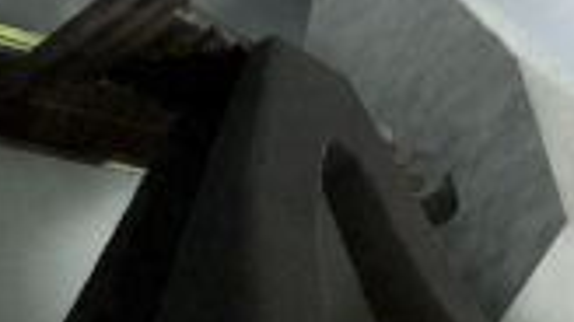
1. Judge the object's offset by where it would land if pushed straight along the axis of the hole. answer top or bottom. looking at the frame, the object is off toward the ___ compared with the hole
top
